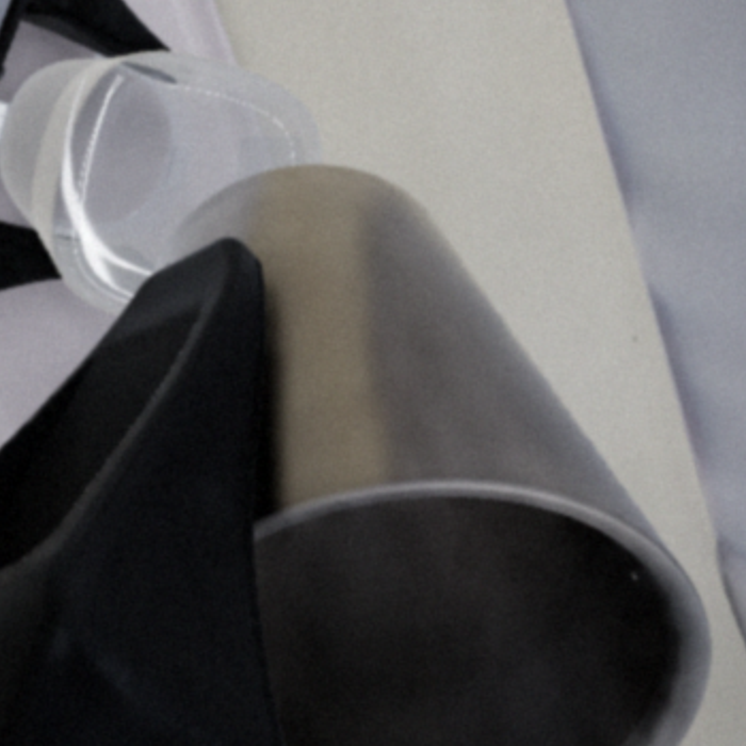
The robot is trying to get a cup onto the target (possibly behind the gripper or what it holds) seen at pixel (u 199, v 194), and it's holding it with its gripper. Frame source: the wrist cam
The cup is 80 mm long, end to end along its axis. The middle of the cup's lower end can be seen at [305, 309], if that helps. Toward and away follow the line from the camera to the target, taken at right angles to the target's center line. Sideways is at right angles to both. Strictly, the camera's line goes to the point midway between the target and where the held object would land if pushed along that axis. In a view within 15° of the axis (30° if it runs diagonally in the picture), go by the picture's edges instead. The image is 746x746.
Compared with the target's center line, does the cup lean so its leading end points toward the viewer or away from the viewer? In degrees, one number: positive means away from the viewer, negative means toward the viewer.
6
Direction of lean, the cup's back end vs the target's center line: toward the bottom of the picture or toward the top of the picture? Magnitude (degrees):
down, 23°
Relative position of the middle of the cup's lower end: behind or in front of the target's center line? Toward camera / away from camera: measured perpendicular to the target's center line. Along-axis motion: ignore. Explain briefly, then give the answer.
Leading end at [305, 309], target at [199, 194]
Gap along the axis ≈ 20.0 mm
Pushed straight on, it lands at [269, 286]
Its miss has a component of 105.6 px away from the viewer
Scale that way ≈ 3.79 px/mm
Offset = 105.6 / 3.79 = 27.9 mm
=> behind
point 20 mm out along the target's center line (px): [228, 207]
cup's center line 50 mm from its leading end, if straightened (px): [450, 404]
